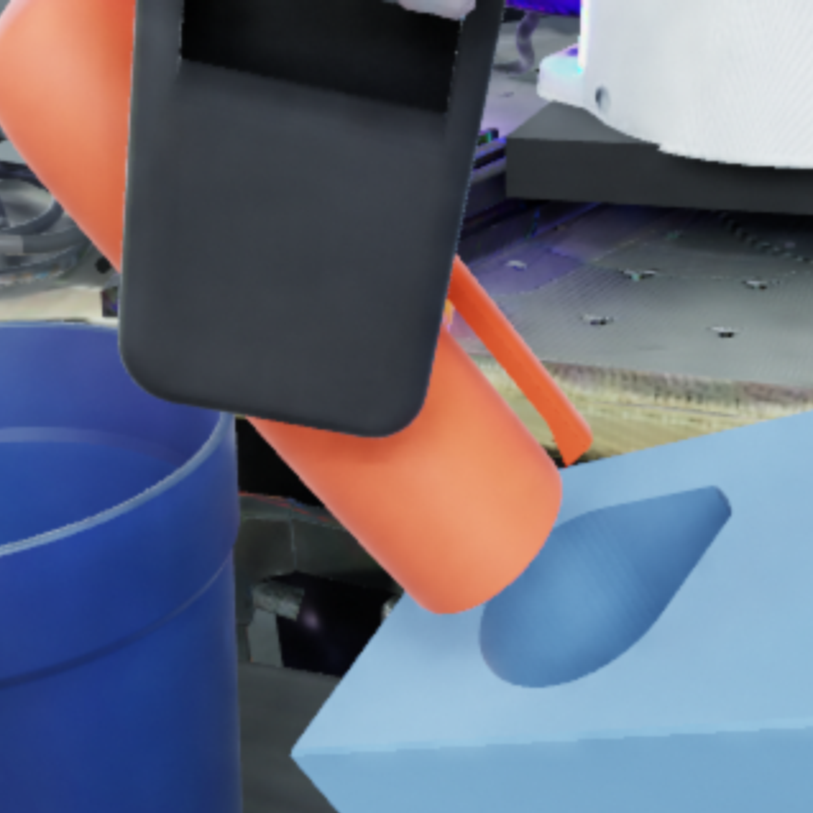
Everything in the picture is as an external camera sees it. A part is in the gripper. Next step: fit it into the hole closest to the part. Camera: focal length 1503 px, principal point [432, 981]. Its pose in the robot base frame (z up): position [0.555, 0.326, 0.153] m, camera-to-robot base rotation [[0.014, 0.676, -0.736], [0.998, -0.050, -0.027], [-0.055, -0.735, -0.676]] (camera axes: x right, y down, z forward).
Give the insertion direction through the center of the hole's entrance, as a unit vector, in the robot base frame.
[0.00, 0.50, -0.87]
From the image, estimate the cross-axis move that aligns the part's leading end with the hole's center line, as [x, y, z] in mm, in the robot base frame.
[0.8, 3.7, 2.1]
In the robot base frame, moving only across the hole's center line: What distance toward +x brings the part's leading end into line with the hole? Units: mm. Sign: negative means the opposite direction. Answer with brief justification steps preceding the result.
Move to the right ≈ 4.0 mm, along [-0.19, 0.85, 0.49]
Move away from the viewer ≈ -1.6 mm, along [-0.98, -0.17, -0.10]
x: 4.0 × -0.19 + -1.6 × -0.98 = 0.8 mm
Final answer: 0.8
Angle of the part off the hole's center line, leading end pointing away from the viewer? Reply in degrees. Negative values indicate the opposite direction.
0
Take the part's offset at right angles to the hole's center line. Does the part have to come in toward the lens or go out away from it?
in
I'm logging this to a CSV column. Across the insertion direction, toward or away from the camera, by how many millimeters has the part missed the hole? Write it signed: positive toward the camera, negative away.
-1.6
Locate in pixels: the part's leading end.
[492, 526]
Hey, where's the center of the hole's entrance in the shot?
[586, 585]
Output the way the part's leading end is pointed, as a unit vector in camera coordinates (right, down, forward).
[0.64, 0.54, 0.55]
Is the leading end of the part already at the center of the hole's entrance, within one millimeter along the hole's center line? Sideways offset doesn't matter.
No
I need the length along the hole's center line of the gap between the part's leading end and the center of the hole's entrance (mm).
9.0
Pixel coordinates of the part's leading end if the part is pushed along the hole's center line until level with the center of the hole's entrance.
[545, 605]
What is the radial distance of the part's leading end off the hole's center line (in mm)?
4.3
